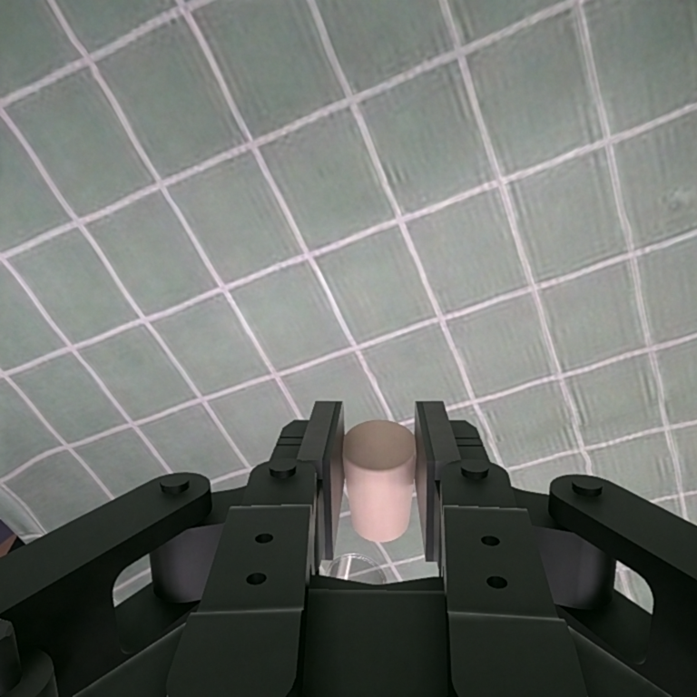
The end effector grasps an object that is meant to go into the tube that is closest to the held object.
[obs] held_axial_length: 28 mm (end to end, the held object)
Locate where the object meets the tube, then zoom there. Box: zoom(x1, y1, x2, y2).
zoom(240, 410, 500, 670)
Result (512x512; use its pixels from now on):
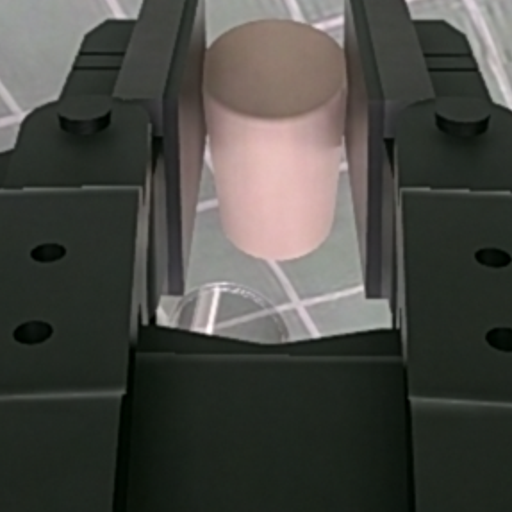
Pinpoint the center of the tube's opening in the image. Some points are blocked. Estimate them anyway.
(228, 335)
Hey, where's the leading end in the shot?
(276, 216)
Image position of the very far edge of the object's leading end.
(287, 174)
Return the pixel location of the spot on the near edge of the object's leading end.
(265, 262)
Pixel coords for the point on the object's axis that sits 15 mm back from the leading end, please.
(275, 139)
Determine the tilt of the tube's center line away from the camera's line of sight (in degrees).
37°
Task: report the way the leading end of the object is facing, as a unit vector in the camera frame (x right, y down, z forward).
[0.04, 0.82, 0.57]
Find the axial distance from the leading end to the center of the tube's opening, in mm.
31.2 mm
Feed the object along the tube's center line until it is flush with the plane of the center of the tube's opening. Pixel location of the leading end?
(239, 353)
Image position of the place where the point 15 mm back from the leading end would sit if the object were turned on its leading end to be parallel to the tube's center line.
(297, 140)
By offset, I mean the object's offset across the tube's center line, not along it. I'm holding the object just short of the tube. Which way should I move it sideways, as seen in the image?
Left.
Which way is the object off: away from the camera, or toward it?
toward
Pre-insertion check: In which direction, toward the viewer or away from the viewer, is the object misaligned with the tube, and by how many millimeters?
Toward the viewer, 2.6 mm
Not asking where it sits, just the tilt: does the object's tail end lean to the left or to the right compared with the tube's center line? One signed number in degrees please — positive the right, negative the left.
-11
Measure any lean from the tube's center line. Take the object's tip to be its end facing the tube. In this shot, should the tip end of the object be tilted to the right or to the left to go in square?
It should be tilted to the left.
